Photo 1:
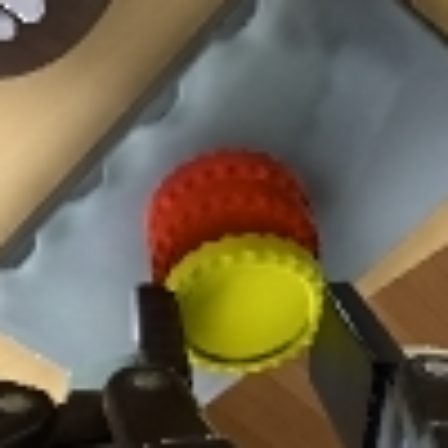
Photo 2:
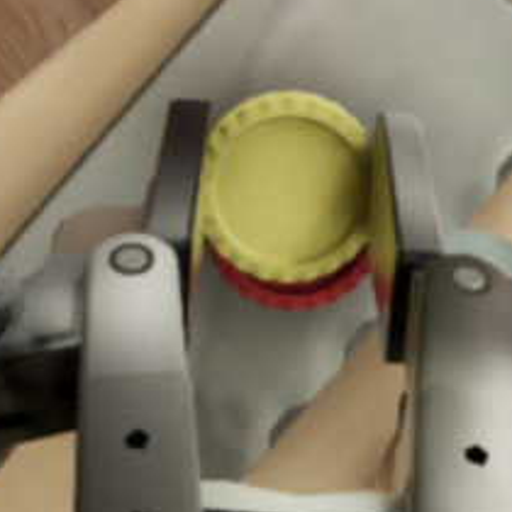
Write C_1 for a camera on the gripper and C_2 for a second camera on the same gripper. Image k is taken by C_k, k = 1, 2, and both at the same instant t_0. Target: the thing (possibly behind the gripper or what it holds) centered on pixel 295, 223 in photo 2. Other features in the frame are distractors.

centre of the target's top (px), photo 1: (236, 265)
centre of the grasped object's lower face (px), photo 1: (242, 296)
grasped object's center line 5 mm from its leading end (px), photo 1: (246, 314)
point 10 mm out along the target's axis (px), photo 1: (243, 301)
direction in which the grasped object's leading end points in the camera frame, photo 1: [-0.02, -0.45, 0.89]
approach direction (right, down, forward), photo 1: [-0.02, -0.46, 0.89]
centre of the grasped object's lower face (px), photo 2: (287, 180)
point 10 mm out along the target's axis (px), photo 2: (297, 244)
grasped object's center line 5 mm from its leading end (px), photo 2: (288, 189)
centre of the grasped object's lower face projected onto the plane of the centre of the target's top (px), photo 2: (287, 179)
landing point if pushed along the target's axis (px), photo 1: (242, 295)
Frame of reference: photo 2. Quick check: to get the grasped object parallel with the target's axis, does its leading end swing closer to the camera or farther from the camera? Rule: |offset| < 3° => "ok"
ok
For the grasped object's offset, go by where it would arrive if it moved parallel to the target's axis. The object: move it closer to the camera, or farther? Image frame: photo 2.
Farther
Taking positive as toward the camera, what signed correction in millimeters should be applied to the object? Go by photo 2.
-7.9 mm
